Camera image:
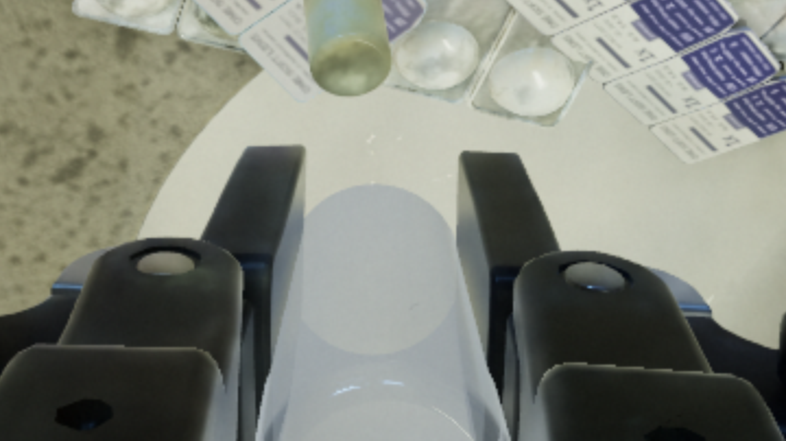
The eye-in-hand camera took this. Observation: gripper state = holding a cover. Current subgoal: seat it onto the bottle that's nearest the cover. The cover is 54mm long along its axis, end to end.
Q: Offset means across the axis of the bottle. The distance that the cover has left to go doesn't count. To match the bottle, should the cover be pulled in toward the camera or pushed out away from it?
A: Pulled in
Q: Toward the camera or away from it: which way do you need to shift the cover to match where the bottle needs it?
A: Toward
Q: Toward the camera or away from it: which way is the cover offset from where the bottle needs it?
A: Away
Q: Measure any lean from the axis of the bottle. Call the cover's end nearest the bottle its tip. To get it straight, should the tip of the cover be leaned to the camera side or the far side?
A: Lean it 32.1° to the camera side.
